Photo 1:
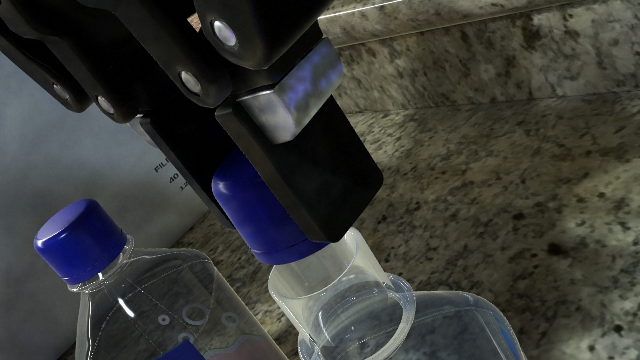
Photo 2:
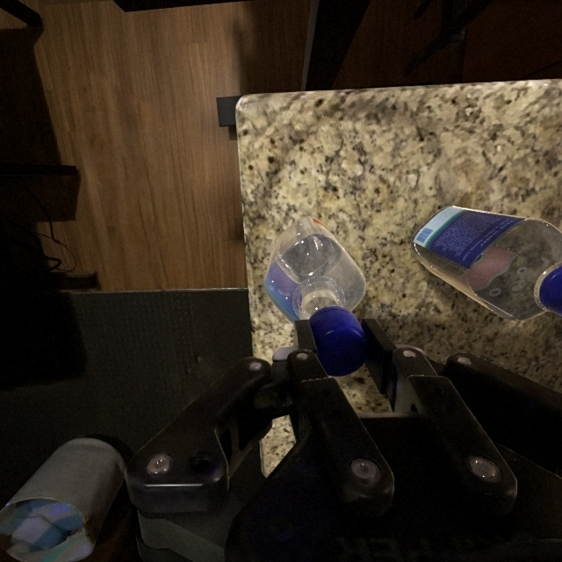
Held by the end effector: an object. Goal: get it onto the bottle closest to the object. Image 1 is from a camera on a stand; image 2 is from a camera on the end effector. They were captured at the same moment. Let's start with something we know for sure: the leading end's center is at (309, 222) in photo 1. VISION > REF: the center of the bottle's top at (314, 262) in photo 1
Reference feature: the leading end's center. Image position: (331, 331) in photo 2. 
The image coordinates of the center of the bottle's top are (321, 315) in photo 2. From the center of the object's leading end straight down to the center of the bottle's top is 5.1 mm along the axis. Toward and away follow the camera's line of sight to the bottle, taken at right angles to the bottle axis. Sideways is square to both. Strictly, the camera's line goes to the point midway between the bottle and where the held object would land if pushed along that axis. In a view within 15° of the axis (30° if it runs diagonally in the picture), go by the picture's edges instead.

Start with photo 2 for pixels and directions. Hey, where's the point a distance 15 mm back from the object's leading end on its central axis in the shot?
(337, 346)
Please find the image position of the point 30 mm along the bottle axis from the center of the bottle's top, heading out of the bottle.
(328, 341)
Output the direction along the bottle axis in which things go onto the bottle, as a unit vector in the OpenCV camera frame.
[0.03, -0.30, 0.95]
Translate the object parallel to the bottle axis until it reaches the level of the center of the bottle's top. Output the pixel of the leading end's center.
(330, 327)
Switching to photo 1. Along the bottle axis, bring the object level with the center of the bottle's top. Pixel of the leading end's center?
(319, 237)
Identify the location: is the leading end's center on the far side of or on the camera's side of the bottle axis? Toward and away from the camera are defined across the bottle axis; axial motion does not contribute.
Far side
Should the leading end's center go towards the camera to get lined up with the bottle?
Yes
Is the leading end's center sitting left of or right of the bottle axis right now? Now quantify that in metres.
0.0042 m right
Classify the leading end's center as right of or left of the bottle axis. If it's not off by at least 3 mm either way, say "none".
Right
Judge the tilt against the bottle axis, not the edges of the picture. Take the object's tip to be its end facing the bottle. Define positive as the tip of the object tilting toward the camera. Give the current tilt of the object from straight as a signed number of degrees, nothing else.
4
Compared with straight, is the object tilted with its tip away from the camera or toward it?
It's tilted with its tip toward the camera.
